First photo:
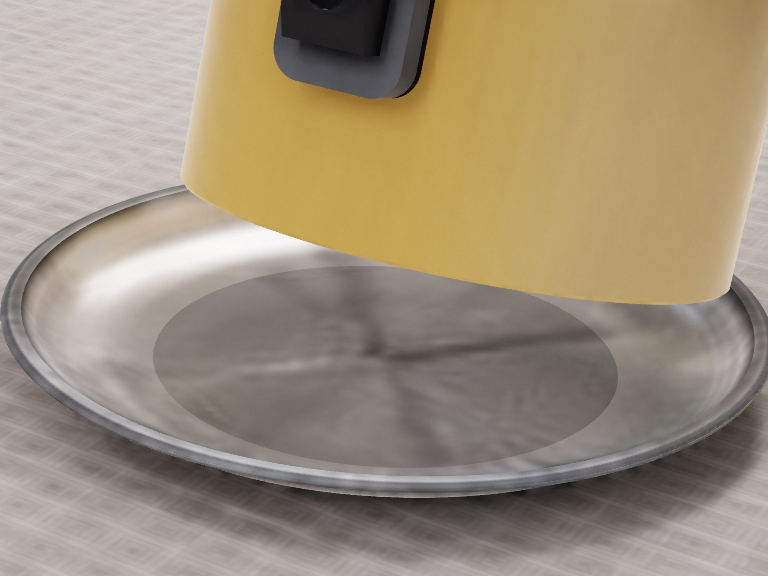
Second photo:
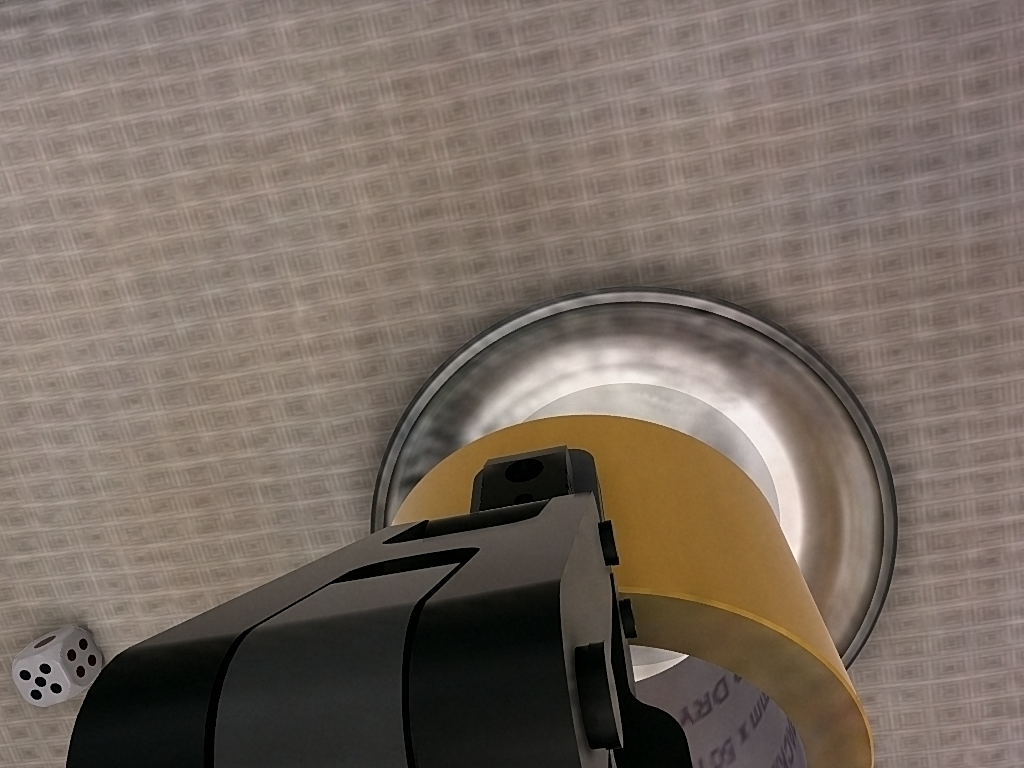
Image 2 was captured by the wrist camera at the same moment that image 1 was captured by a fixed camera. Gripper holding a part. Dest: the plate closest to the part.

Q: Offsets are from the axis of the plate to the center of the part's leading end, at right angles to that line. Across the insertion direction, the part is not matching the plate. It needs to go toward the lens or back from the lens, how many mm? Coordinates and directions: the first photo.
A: Back from the lens, 7.2 mm.

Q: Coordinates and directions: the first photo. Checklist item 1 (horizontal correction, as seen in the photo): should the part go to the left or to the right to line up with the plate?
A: Left

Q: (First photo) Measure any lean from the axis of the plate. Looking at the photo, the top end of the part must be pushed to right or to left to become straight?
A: left

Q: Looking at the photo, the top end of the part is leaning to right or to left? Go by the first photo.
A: right

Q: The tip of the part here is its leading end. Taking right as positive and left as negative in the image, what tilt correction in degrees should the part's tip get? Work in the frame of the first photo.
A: 8°

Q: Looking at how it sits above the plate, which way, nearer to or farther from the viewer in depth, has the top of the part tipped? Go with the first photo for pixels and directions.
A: Away from the viewer
